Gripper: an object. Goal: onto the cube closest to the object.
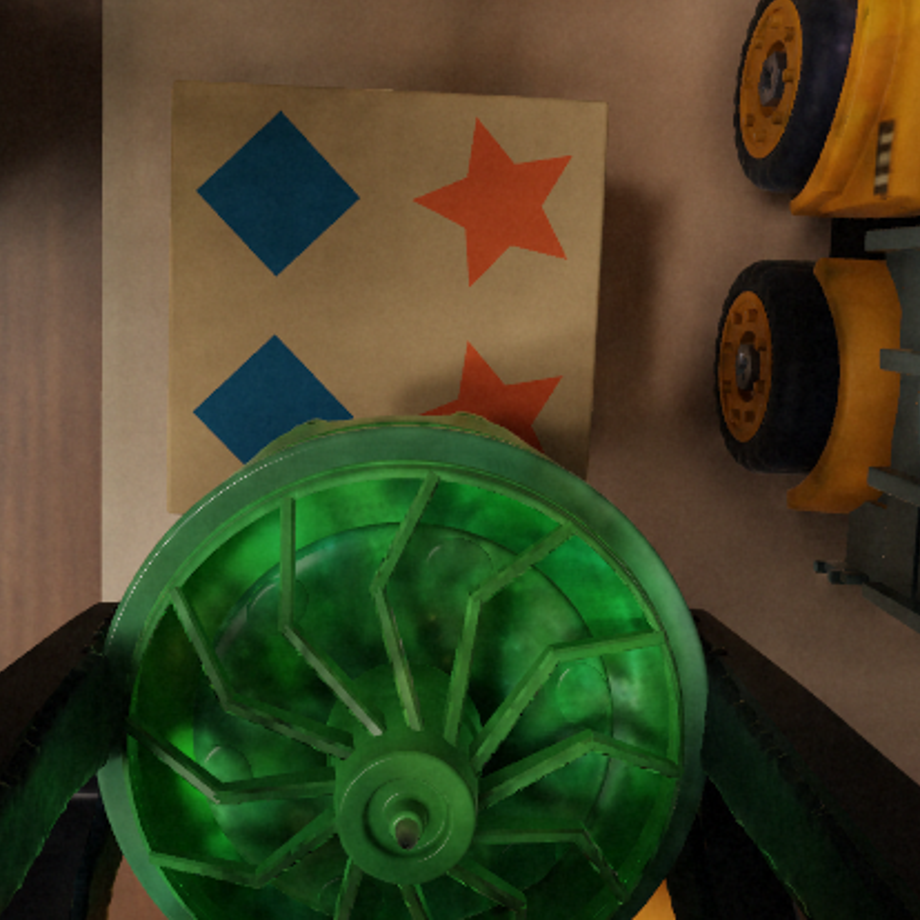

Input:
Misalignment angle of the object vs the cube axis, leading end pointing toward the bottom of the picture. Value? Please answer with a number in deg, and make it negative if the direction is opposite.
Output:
-1
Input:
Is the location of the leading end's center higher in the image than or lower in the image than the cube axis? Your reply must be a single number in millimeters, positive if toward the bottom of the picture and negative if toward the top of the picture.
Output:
33.4
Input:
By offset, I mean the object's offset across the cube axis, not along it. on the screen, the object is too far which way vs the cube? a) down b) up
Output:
a
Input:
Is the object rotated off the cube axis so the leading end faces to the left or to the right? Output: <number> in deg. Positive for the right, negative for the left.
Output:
1
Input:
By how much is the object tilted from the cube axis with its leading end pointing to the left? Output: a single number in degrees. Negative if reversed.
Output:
-1
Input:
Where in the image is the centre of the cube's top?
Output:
[385, 310]
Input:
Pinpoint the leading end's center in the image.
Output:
[400, 640]
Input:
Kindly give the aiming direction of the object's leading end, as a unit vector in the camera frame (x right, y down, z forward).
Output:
[-0.02, -0.12, 0.99]
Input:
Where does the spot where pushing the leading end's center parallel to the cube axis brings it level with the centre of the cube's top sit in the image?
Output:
[397, 596]
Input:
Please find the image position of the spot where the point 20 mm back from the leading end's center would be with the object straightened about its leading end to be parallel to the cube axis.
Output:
[408, 725]
